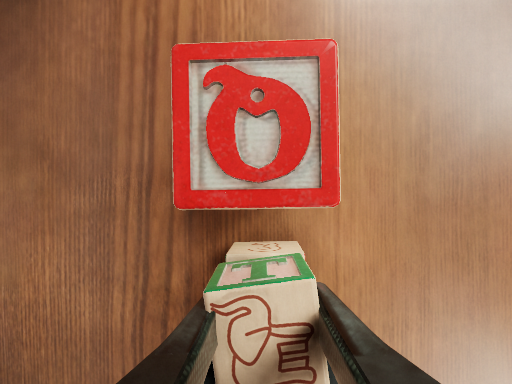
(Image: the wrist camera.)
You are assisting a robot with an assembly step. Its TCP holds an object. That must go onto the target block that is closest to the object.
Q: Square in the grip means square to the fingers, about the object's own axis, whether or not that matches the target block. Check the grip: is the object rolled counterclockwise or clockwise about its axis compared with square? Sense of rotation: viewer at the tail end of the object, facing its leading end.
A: counterclockwise

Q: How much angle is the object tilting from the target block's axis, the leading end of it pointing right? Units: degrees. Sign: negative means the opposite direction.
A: -1.4

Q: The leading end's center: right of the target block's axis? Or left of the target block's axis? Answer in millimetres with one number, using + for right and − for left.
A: -0.3

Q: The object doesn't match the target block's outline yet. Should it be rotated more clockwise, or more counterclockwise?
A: It should be rotated more clockwise.
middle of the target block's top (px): [265, 293]
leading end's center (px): [264, 299]
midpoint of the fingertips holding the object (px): [265, 301]
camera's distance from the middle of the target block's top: 11.9 cm
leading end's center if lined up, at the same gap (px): [265, 299]
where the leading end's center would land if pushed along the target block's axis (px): [265, 293]
